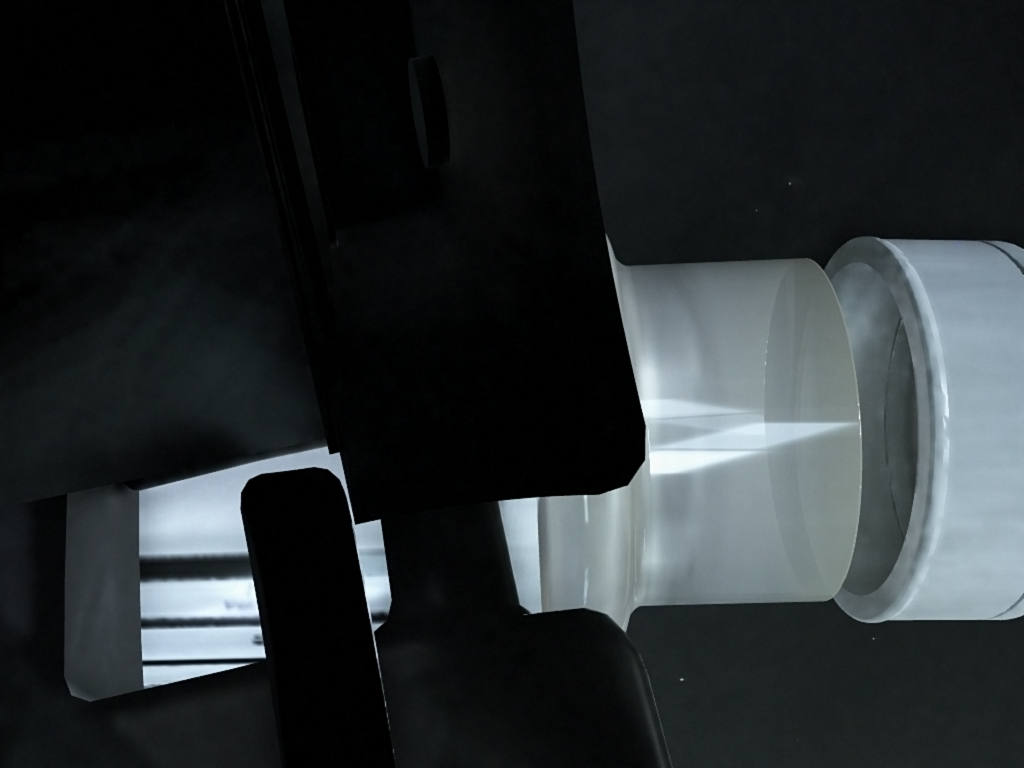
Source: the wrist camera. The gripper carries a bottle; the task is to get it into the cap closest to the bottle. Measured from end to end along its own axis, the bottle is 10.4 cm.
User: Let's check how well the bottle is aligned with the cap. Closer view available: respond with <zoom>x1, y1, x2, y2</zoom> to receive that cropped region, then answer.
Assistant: <zoom>394, 90, 1024, 720</zoom>
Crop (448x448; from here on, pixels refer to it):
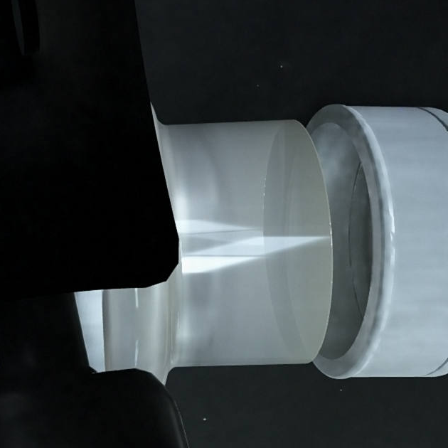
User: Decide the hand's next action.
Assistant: Tilt the bottle's tail end 2° toward the top of the picture, pivoting on its leading end. Shift the bottle 2.9 mm to the far side. Then slide it straight in.
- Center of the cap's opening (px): (323, 239)
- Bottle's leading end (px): (292, 240)
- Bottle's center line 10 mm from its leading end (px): (223, 242)
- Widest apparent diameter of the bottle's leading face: 244 px
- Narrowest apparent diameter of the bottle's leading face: 68 px
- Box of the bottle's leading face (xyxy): [264, 119, 333, 363]
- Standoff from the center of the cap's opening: 5.5 mm
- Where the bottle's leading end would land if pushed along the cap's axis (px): (330, 240)
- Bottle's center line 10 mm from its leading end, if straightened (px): (223, 240)
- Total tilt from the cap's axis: 3°
